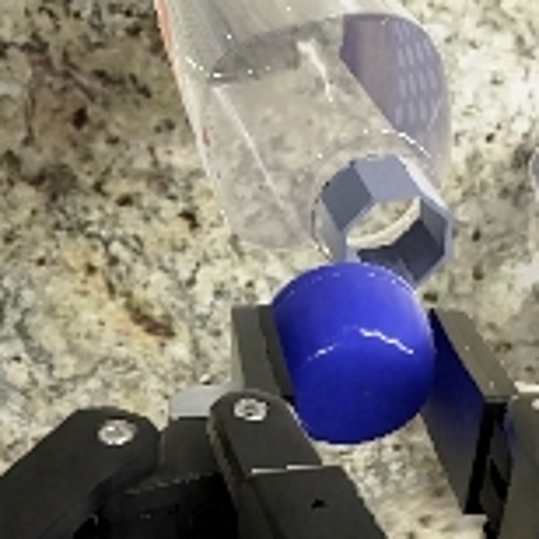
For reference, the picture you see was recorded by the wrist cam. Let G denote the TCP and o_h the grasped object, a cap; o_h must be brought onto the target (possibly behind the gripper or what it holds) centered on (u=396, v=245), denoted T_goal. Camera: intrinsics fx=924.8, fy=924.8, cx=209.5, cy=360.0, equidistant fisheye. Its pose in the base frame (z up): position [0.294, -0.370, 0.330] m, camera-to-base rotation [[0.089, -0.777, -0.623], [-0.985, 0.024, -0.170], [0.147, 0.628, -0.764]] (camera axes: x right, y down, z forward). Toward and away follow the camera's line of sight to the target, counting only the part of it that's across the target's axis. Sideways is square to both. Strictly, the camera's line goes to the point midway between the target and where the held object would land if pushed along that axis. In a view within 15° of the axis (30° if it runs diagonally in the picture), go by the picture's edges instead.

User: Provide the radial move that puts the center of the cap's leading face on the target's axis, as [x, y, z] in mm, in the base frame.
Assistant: [6.4, -16.1, 0.0]
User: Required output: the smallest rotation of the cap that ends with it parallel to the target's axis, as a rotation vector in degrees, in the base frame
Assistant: [6, 3, 0]
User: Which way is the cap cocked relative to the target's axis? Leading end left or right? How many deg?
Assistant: 7° right
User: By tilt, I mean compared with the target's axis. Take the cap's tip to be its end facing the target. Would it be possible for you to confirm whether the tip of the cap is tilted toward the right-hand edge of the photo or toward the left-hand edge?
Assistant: It is tilted toward the right-hand edge.
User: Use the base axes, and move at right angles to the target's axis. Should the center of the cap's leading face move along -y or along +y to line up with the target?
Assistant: -y
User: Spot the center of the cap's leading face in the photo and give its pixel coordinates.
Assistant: (340, 323)
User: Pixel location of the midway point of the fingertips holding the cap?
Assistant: (344, 358)
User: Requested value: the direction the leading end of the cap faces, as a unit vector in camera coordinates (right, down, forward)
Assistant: [-0.04, -0.67, 0.74]
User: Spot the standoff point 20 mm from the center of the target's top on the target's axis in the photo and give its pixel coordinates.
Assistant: (428, 301)
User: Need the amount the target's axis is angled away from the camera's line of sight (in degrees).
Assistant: 38
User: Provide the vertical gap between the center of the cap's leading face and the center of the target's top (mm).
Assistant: 17.9
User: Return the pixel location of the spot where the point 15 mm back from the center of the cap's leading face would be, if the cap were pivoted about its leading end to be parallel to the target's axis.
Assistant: (361, 373)
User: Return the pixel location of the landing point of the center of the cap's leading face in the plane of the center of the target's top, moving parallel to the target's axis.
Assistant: (318, 271)
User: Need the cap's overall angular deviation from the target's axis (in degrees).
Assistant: 7
